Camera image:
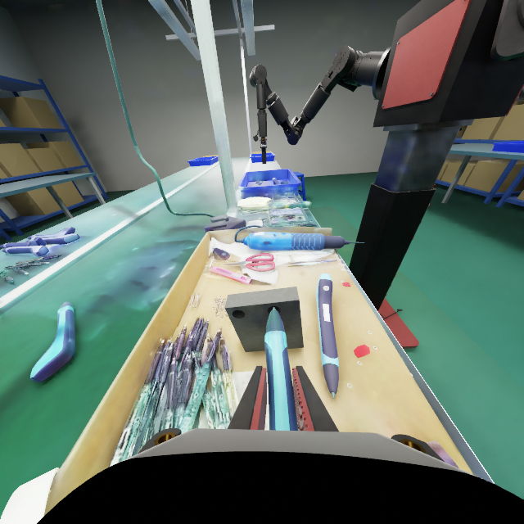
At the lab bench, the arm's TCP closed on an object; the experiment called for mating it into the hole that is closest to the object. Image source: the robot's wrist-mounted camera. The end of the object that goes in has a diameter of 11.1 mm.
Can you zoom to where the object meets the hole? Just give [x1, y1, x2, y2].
[220, 260, 320, 360]
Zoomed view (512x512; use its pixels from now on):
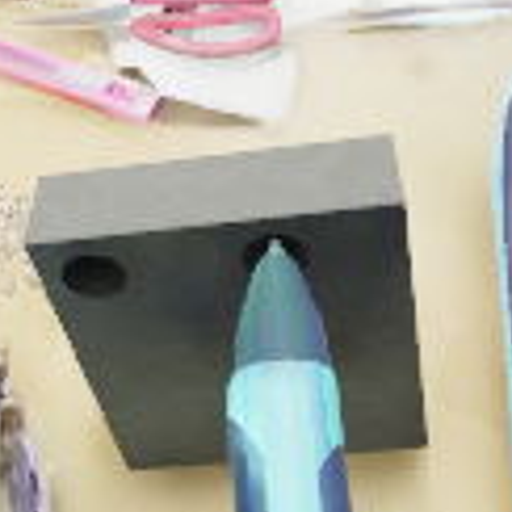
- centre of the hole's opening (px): x=275, y=257
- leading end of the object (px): x=275, y=241
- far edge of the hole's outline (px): x=276, y=279
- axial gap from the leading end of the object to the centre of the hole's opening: 3.8 mm
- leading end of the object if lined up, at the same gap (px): x=276, y=272
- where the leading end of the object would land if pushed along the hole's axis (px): x=274, y=226
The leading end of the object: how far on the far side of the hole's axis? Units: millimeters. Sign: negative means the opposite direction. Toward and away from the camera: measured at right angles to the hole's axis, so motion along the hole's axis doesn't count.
-9.9
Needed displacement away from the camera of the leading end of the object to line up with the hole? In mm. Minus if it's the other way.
9.9
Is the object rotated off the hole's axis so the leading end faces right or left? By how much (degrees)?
0 degrees
